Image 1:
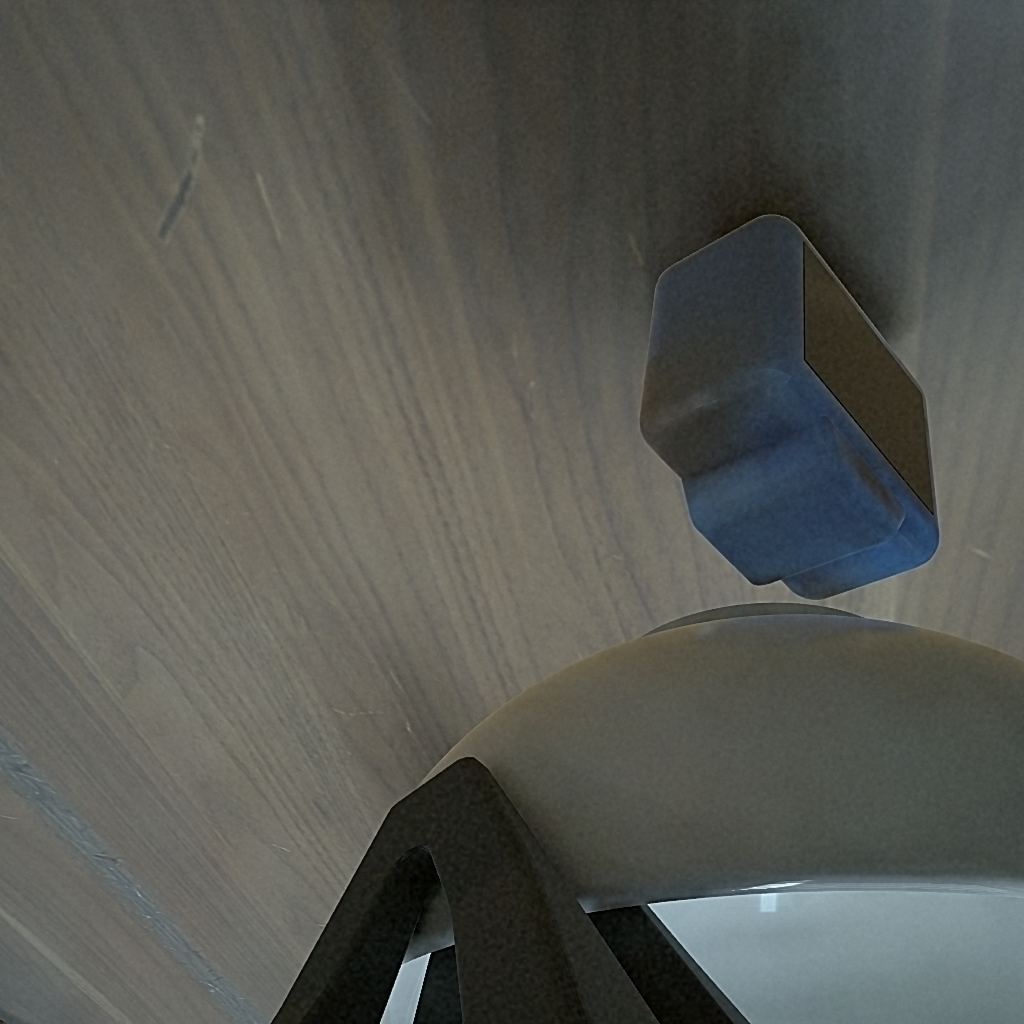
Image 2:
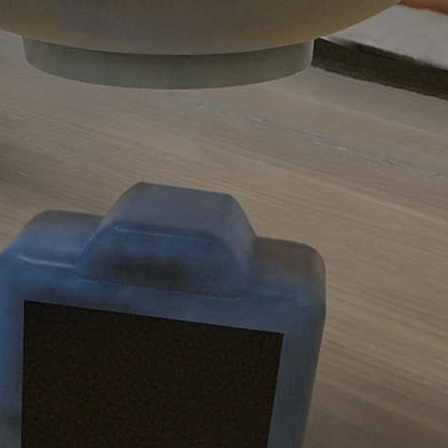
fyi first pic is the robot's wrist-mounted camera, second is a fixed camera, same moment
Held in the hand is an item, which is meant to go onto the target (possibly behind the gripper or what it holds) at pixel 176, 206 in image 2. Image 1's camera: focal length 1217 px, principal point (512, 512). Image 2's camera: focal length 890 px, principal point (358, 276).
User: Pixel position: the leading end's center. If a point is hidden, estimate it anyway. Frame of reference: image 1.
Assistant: (757, 688)
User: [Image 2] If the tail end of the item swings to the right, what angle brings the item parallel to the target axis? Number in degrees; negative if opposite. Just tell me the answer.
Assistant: 7
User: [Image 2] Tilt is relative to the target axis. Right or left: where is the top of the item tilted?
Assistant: left
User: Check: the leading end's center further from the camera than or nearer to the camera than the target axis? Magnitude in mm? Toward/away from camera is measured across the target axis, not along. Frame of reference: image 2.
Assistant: 10 mm further
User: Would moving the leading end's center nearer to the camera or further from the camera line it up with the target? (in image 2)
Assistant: Nearer
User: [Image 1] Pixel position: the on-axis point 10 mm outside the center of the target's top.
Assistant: (791, 578)
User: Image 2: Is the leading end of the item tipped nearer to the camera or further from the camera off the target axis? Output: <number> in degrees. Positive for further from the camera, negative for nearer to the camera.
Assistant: 3
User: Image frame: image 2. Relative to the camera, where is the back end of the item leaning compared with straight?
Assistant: Toward the camera
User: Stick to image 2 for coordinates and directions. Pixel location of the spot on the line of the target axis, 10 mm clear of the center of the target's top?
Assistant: (181, 158)
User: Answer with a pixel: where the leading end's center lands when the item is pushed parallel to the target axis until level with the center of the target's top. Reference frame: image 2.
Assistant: (161, 188)
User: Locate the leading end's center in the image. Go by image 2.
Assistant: (173, 53)
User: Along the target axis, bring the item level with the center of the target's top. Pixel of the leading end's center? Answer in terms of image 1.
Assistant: (760, 567)
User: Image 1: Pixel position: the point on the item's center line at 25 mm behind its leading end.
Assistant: (770, 818)
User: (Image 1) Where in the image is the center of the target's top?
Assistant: (792, 537)
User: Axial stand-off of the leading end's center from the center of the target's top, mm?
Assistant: 28 mm
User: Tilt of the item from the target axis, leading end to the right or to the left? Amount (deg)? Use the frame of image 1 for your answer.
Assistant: 7° left
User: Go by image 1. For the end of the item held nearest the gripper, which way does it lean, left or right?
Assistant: right
